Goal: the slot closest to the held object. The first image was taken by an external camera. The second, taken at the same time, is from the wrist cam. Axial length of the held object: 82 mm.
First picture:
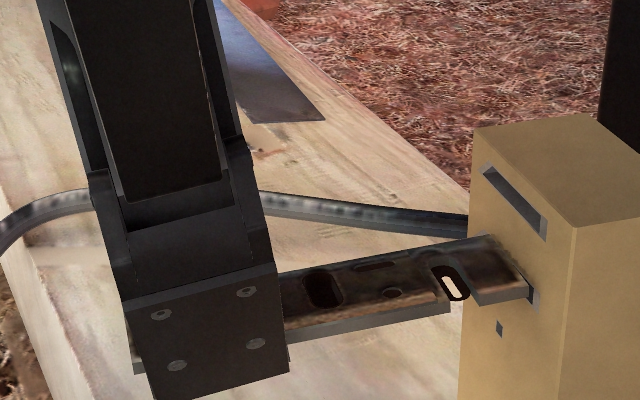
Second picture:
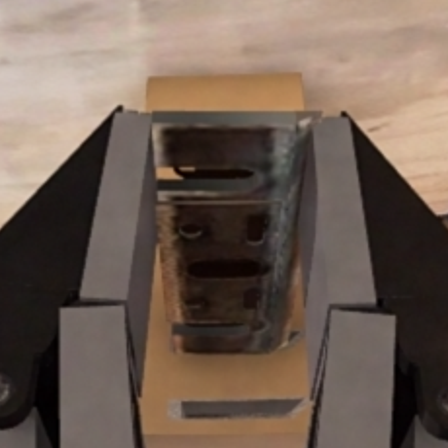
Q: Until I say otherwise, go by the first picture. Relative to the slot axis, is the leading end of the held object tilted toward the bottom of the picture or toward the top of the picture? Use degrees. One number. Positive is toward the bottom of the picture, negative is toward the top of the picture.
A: -1

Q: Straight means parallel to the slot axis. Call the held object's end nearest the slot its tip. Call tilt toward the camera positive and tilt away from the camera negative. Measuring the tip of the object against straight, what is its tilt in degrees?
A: +5°

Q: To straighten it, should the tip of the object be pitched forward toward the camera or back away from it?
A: The tip should be pitched back away from the camera.

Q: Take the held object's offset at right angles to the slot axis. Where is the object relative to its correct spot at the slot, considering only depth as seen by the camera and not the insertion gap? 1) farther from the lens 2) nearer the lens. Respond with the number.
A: 2

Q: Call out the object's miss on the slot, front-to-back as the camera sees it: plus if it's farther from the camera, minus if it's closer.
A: -3.6 mm

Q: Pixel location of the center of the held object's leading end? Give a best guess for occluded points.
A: (504, 259)

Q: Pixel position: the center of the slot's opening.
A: (504, 263)

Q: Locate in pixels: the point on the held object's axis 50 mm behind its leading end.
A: (278, 303)

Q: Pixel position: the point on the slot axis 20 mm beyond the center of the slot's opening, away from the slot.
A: (419, 278)

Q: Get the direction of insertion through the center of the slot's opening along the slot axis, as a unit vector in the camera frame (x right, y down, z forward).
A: [0.96, -0.15, 0.25]

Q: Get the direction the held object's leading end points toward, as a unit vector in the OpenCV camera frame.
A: [0.97, -0.17, 0.18]

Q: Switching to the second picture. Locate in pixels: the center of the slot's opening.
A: (241, 341)

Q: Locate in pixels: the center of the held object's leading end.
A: (231, 350)

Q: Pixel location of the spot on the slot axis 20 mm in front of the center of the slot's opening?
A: (238, 306)

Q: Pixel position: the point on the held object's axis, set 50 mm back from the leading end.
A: (235, 231)

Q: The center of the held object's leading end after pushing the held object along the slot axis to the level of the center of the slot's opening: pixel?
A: (231, 352)

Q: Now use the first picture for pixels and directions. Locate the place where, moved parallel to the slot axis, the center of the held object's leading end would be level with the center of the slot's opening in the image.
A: (510, 258)
